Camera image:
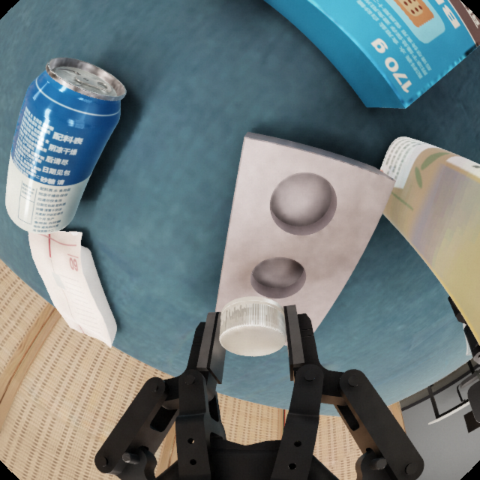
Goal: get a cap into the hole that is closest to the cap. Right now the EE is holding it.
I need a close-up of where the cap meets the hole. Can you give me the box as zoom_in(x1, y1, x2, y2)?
zoom_in(150, 240, 350, 440)
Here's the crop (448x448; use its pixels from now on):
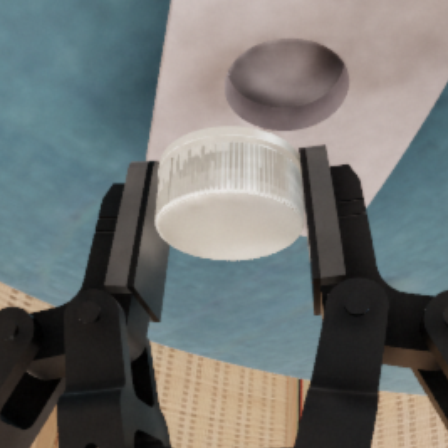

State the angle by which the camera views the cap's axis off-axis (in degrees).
55 degrees

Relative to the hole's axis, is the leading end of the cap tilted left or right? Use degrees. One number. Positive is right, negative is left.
-2

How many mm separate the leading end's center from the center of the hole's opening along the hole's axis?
30 mm

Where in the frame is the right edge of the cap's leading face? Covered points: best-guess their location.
[302, 168]

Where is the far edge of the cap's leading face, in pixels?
[233, 207]

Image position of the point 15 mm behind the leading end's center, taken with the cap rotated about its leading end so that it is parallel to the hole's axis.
[227, 219]

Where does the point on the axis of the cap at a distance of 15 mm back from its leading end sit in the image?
[229, 221]

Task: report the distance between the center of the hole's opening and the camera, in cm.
15.1 cm

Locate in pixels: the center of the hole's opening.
[287, 88]

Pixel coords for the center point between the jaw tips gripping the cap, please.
[231, 193]

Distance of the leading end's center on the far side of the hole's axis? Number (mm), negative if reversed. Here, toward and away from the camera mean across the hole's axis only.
+1

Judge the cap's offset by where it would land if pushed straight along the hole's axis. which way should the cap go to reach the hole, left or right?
right

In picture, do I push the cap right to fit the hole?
Yes

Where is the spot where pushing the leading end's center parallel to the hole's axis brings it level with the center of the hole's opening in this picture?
[235, 91]

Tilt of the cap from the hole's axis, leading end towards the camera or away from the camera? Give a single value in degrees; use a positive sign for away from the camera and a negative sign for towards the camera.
-3

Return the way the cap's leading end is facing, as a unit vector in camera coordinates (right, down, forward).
[0.06, -0.58, 0.81]
